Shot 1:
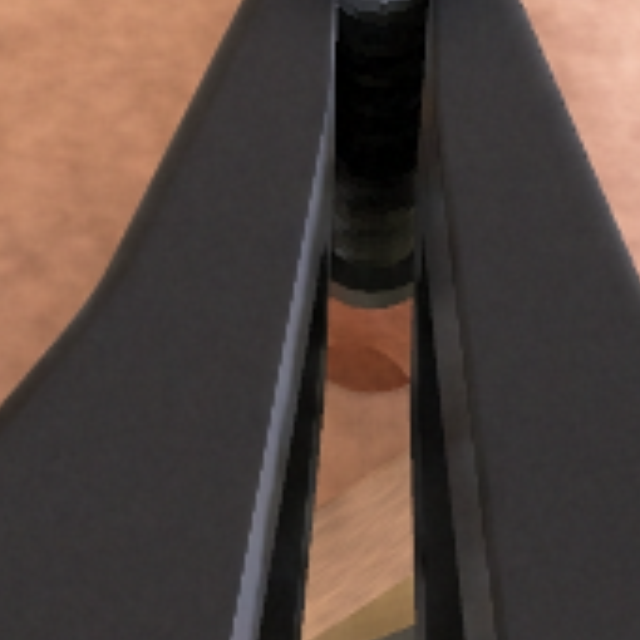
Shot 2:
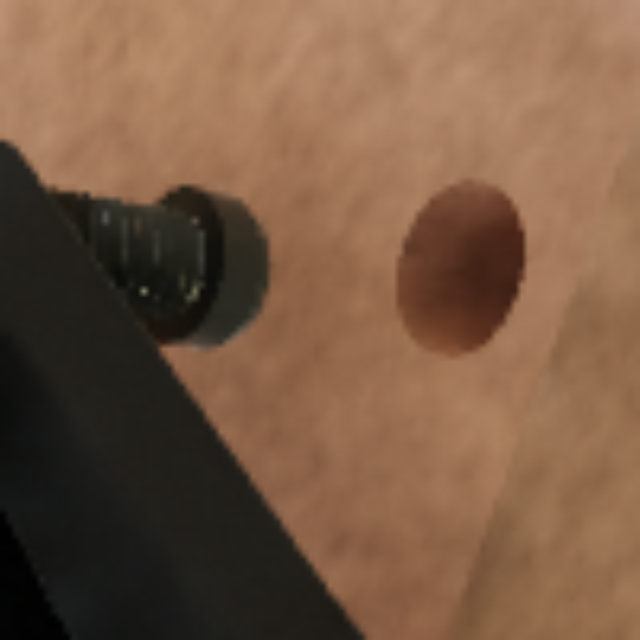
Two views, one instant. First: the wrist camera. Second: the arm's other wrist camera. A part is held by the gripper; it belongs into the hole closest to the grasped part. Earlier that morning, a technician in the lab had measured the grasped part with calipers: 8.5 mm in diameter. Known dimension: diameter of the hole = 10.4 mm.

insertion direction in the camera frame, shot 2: [0.79, 0.22, 0.57]
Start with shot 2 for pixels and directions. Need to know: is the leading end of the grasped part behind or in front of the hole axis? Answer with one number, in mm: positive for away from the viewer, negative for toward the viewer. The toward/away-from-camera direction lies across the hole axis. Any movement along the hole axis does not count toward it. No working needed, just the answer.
-1.4
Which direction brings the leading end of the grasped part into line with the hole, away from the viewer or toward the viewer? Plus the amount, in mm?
away, 1.4 mm
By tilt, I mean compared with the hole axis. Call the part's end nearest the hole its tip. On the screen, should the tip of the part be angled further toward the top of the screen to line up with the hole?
No
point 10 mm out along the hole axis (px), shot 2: (331, 232)
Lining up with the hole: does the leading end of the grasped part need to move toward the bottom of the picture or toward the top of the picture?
up
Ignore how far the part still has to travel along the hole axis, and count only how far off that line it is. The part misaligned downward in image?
Yes
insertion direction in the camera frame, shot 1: [-0.08, 0.44, 0.90]
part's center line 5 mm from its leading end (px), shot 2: (161, 262)
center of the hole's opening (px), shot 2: (459, 268)
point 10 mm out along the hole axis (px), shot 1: (384, 260)
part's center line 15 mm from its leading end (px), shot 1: (376, 139)
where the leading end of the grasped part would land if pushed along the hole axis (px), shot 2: (460, 333)
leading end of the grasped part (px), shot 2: (236, 275)
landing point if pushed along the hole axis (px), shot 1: (345, 369)
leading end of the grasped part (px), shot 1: (371, 258)
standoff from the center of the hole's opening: 16.9 mm
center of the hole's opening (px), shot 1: (368, 325)
